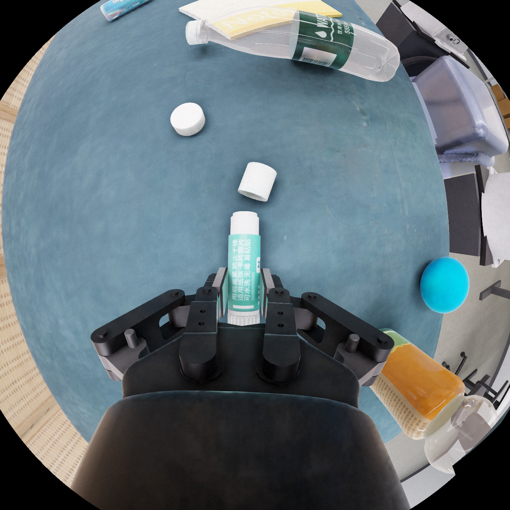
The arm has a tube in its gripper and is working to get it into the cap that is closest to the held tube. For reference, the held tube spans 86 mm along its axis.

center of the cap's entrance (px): (252, 196)
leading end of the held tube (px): (245, 213)
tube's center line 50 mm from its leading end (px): (243, 279)
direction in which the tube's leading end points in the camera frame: [0.01, -1.00, 0.03]
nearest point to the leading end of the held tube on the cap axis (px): (245, 215)
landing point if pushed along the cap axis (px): (252, 194)
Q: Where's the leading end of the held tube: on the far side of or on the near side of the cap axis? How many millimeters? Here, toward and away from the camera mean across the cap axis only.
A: Hard to tell from this view: somewhere between 10 mm to the near side and 10 mm to the far side. A closer look or another angle would help.
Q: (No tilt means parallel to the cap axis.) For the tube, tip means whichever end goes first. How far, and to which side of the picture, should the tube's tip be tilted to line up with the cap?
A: 18° to the right
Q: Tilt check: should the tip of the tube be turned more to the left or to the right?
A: right
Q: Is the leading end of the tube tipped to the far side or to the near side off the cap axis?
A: far side
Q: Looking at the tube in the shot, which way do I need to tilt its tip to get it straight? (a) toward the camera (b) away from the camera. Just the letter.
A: a
